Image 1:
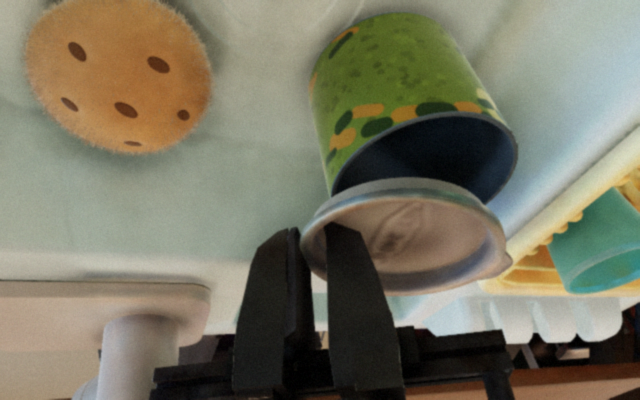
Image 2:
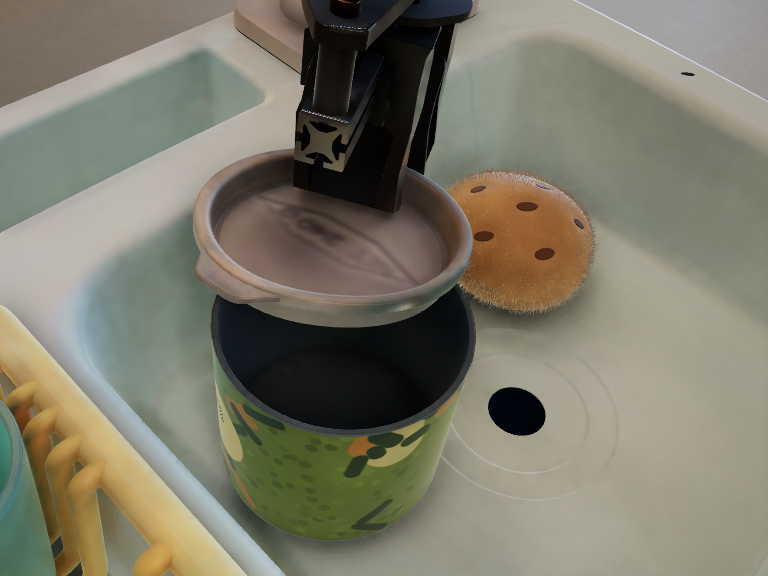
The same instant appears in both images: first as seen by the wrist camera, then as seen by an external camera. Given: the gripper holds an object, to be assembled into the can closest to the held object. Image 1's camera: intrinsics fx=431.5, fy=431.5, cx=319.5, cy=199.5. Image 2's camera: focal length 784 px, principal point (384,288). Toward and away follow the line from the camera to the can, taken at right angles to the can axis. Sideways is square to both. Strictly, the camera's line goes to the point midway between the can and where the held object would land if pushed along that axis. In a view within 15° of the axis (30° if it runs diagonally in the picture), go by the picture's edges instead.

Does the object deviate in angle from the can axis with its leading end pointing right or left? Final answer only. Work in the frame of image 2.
left
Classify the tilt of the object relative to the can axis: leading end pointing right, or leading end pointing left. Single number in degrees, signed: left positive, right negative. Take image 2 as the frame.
2
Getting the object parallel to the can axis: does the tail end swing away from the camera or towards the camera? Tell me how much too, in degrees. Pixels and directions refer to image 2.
11° towards
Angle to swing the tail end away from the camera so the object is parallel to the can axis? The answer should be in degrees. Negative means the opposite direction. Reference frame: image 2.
-11
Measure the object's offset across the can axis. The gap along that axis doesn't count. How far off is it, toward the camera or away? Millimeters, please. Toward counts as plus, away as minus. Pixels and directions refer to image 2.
-13 mm
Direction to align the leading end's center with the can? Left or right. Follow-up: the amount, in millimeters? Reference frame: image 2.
5 mm right
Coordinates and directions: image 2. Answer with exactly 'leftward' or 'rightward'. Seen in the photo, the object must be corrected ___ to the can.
rightward
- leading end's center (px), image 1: (399,231)
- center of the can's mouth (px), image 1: (423,186)
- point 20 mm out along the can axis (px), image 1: (443,235)
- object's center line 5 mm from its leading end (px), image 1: (400,244)
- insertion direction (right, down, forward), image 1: [-0.15, -0.78, 0.61]
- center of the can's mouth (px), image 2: (345,319)
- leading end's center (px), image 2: (331,248)
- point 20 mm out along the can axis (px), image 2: (352,263)
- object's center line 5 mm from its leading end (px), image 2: (333,231)
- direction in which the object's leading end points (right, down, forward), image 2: [-0.16, 0.78, 0.61]
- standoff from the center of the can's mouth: 10 mm
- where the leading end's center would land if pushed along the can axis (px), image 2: (328,277)
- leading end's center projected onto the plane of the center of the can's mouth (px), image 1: (391,207)
